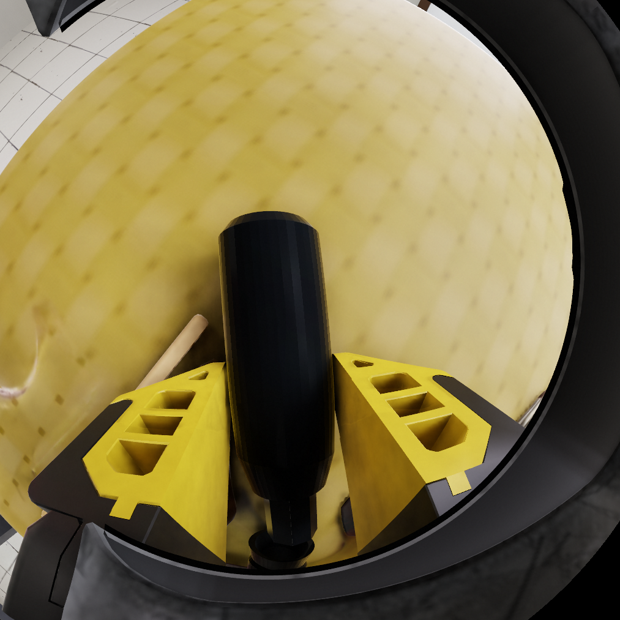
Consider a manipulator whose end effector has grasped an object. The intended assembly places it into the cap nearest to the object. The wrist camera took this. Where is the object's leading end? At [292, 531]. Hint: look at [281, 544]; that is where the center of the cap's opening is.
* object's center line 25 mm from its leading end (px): [289, 480]
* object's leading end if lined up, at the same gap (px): [285, 527]
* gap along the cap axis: 9 mm
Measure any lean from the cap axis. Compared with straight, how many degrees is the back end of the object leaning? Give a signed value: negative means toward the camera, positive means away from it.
-2.8°
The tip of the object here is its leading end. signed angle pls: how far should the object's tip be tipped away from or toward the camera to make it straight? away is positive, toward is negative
-2.8°
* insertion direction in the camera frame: [-0.11, 0.98, -0.17]
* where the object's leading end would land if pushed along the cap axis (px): [288, 547]
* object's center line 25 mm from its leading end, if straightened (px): [302, 479]
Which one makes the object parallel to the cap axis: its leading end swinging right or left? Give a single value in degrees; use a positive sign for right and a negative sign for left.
-10.5
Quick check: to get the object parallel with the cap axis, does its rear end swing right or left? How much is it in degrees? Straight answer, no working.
10.5° right
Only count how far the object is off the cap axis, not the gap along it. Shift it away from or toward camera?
Away
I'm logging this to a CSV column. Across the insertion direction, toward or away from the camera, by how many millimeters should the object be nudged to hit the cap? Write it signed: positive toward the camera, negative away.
-2
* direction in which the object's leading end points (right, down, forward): [0.08, 0.98, -0.16]
